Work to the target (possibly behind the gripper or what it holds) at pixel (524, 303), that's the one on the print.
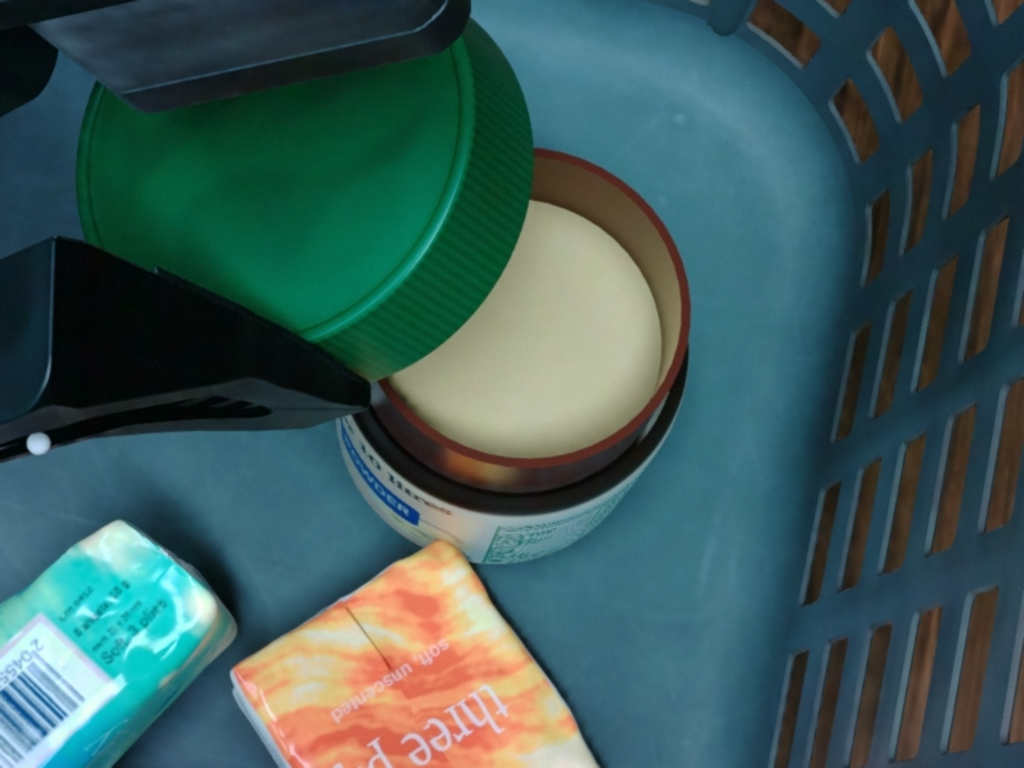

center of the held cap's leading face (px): (334, 183)
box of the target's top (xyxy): [355, 146, 691, 468]
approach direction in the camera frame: [-0.09, 0.26, 0.96]
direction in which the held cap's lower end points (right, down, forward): [0.36, 0.21, 0.91]
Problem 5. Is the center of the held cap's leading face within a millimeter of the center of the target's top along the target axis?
no
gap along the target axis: 33.0 mm
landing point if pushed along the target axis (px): (335, 250)
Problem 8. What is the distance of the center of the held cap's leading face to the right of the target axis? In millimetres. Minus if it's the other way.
-34.1
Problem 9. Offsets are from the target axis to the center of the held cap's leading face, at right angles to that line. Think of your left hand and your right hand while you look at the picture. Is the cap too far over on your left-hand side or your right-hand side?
It's too far over on the left-hand side.
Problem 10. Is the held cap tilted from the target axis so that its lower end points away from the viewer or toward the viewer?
away
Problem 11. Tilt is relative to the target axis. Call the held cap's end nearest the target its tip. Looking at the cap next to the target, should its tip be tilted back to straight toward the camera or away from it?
Its tip should be tilted back toward the camera.
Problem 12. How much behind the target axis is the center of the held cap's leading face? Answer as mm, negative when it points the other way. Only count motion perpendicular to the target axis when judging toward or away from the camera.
4.6
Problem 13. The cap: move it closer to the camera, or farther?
Closer
